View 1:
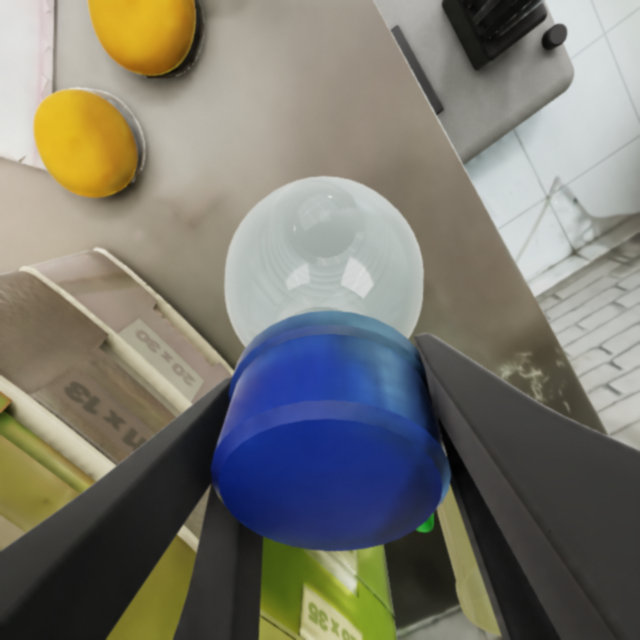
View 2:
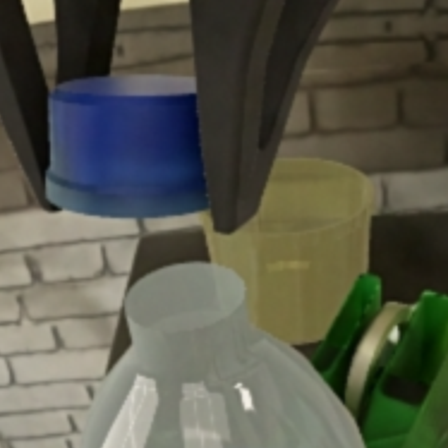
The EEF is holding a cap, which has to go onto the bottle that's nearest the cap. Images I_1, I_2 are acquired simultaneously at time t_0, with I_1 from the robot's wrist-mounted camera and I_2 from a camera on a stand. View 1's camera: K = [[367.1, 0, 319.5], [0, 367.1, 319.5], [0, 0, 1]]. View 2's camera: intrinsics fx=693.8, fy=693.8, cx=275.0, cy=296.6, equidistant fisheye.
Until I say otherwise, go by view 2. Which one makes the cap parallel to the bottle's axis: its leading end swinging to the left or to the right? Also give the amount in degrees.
Right, 9°

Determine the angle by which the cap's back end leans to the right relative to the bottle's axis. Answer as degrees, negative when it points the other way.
9

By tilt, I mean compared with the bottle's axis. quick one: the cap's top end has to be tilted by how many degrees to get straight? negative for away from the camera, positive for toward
+8°

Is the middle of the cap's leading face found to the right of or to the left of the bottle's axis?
Left

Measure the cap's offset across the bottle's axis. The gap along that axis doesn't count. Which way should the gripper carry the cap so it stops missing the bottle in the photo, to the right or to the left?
It should carry it to the right.

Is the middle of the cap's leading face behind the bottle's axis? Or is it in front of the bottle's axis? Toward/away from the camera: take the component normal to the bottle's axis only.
In front
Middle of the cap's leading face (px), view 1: (330, 393)
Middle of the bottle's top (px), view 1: (321, 354)
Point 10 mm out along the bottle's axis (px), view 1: (321, 373)
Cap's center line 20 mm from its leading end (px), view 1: (329, 495)
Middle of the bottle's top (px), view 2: (184, 294)
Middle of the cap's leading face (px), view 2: (140, 189)
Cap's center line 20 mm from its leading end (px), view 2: (140, 84)
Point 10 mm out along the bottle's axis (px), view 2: (177, 253)
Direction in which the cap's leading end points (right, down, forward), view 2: [-0.06, 0.91, 0.41]
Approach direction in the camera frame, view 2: [0.07, 0.82, 0.56]
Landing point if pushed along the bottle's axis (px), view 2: (162, 304)
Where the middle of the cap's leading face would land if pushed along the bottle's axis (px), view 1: (329, 336)

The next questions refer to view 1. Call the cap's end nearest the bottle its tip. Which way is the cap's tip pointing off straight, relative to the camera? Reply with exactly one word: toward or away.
toward
